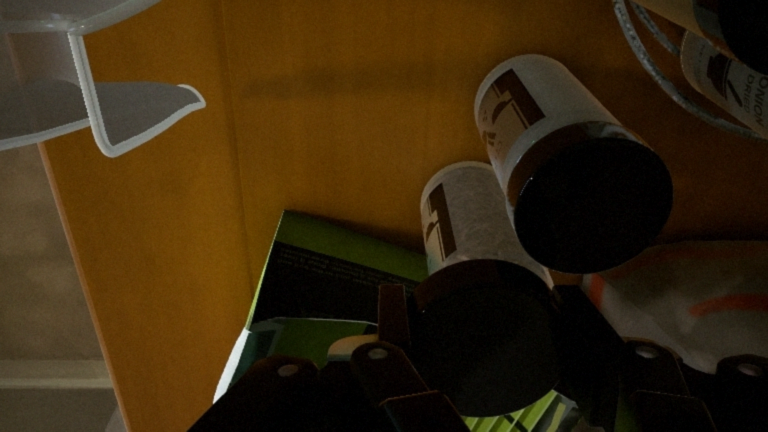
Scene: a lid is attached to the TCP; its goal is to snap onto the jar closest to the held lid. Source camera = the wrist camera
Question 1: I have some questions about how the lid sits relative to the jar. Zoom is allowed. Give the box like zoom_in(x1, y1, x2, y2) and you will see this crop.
zoom_in(270, 102, 600, 432)
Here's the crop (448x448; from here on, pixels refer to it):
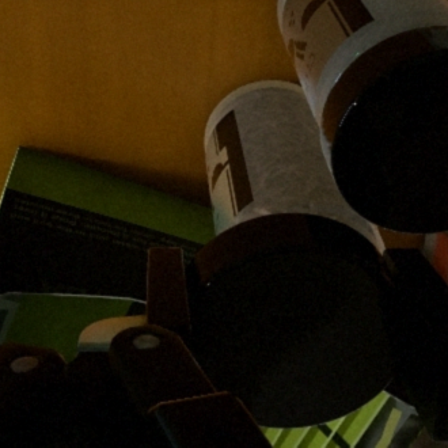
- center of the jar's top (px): [305, 274]
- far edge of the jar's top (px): [319, 332]
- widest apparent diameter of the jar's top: 164 px
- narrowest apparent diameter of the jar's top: 125 px
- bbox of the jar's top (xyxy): [224, 208, 387, 333]
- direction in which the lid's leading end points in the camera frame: [0.01, -0.45, 0.89]
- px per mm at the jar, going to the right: 3.9
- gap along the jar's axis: 32.7 mm
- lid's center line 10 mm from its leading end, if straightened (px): [292, 339]
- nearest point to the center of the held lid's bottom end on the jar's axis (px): [331, 369]
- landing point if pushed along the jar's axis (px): [263, 214]

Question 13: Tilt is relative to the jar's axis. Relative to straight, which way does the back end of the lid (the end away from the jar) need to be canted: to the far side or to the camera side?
Far side

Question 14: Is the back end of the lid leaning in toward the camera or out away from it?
toward

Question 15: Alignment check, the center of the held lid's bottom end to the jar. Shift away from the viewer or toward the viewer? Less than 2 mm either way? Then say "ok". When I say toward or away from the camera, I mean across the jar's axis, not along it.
away
